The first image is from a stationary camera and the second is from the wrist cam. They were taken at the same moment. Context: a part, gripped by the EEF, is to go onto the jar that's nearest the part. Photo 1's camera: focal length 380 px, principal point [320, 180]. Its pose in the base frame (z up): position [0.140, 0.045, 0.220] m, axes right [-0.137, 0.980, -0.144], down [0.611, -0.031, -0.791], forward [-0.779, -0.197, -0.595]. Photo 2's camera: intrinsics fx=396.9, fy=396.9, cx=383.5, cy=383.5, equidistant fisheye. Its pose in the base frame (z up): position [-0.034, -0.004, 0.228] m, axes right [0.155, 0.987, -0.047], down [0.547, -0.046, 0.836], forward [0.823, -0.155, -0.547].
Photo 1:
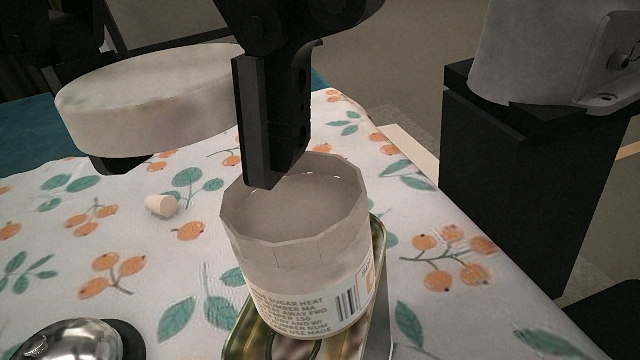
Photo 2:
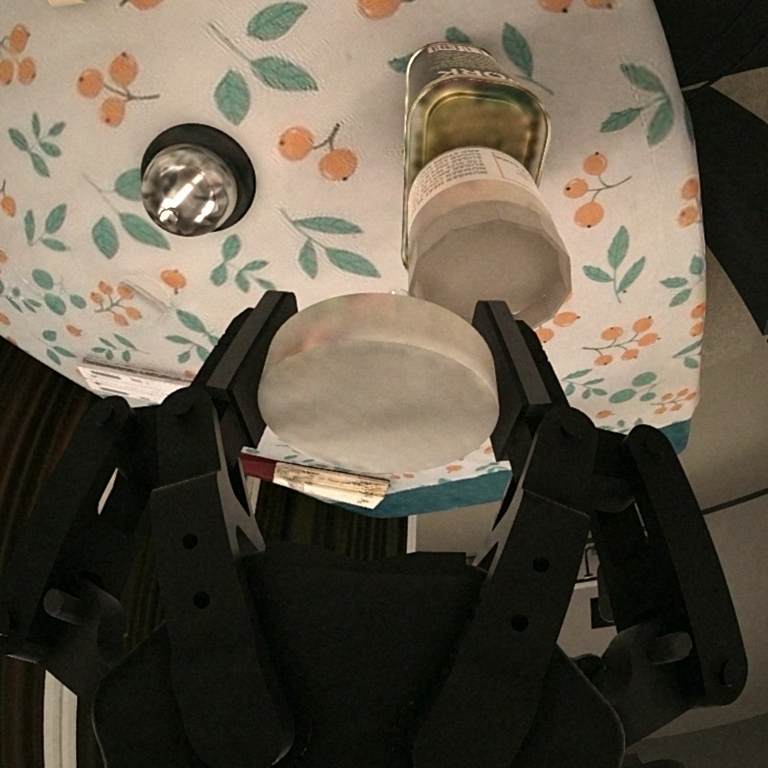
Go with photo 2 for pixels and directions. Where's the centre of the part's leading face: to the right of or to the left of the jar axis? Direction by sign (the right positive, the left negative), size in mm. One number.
-30.9

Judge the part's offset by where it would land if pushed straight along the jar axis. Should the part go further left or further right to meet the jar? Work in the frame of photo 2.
right

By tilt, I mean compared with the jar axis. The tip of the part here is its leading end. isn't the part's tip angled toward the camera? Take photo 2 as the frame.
no

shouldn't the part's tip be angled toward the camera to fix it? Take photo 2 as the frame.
yes

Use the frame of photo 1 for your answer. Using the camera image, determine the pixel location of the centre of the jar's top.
[292, 191]

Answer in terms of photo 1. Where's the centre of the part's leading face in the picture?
[174, 111]

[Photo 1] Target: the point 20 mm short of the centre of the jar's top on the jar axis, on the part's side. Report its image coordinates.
[279, 139]

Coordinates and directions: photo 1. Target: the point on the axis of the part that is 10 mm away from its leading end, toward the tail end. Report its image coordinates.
[162, 79]

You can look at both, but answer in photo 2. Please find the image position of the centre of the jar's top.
[492, 289]

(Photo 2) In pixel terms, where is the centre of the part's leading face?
[380, 379]

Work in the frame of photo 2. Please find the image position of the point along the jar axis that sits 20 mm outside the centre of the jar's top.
[501, 343]

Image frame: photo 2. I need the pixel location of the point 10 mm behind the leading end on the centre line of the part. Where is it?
[377, 414]

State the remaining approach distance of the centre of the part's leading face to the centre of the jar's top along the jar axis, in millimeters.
30.6 mm

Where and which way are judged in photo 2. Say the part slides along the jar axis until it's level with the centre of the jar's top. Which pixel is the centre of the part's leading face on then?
[385, 291]

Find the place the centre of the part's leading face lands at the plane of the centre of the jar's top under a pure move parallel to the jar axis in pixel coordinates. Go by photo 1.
[207, 190]

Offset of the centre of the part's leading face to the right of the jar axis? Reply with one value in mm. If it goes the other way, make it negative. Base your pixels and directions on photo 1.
-26.6

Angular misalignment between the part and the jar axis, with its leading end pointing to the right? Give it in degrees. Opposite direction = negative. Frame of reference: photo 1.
-2

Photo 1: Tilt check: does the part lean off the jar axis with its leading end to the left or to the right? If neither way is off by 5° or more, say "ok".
ok
